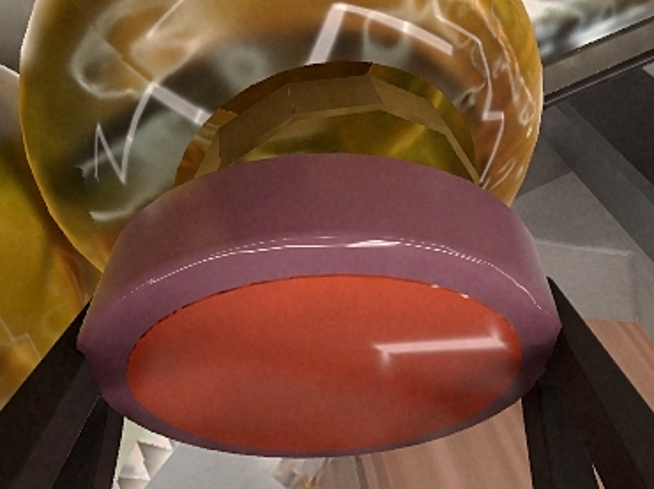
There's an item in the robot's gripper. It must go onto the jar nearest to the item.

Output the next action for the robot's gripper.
Swing the item's rear end 14 degrees right and 8 degrees toward the camera, pivoting on its leading end. Shift the item 5.2 mm right and 6.5 mm away from the camera. Then push it straight on.

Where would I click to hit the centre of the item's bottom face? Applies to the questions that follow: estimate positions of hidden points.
[335, 298]

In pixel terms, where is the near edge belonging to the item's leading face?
[278, 154]

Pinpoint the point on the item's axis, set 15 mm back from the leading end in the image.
[334, 382]

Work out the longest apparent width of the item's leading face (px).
431 px

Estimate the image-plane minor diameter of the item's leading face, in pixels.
234 px

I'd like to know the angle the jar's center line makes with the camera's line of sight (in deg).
43 degrees

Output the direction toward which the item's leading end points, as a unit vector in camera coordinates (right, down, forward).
[-0.10, -0.70, 0.70]

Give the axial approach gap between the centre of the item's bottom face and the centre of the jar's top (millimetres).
22.7 mm

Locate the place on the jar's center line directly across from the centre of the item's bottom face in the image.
[370, 312]

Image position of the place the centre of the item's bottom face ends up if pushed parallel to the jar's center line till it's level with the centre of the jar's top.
[313, 216]

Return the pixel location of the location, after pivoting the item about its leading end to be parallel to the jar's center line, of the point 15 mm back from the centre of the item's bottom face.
[354, 370]

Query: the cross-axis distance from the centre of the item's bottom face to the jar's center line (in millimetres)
8.3 mm
